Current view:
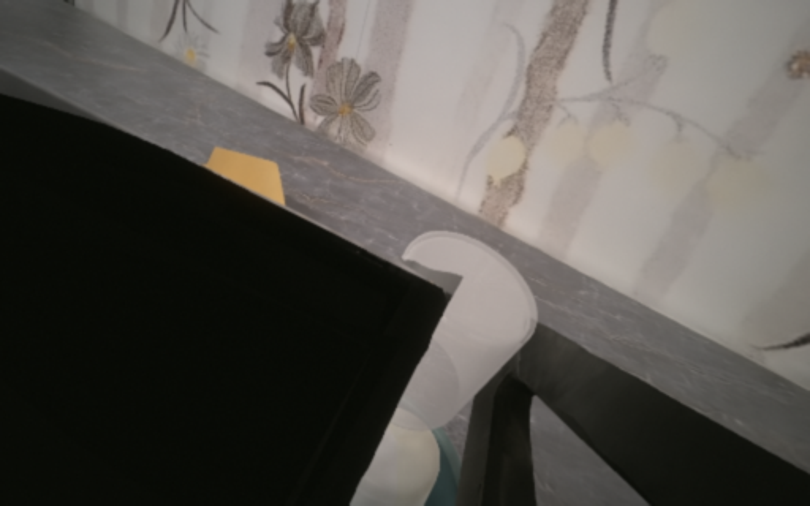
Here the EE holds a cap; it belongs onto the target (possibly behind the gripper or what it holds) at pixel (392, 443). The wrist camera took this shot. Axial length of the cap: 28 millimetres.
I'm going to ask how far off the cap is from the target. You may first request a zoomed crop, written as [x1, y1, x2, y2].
[250, 126, 630, 506]
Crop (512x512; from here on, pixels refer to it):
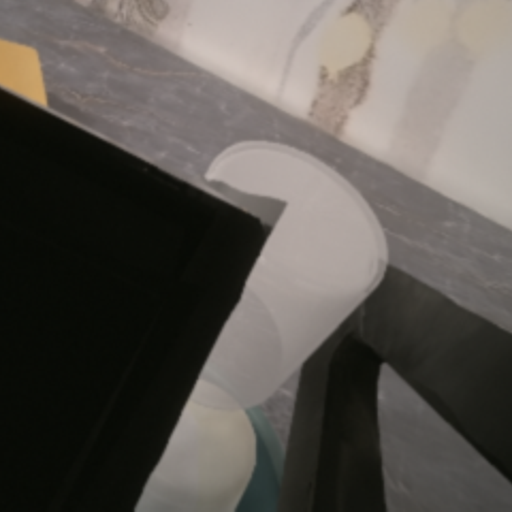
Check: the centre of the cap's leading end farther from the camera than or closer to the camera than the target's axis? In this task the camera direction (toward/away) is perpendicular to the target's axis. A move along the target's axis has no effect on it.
Farther
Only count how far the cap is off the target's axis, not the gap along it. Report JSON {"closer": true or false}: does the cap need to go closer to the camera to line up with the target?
{"closer": true}
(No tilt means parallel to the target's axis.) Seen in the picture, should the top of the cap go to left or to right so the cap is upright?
left
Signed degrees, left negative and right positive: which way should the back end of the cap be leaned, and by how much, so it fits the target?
-12°
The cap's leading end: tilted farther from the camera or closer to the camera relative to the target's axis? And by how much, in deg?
4° farther
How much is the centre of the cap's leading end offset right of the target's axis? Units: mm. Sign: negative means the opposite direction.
-2.7
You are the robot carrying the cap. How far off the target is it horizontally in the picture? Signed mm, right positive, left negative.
-2.7 mm
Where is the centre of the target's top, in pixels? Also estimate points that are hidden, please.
(192, 427)
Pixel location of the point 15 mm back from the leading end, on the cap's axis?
(257, 269)
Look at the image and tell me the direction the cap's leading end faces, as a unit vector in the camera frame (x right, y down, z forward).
[-0.41, 0.69, 0.59]
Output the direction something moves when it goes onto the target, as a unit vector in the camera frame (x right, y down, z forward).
[-0.25, 0.82, 0.52]
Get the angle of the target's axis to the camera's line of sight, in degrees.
37
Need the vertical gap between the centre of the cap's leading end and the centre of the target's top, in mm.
17.7
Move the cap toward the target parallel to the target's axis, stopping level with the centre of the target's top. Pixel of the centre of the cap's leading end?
(184, 401)
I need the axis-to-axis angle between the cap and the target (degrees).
12
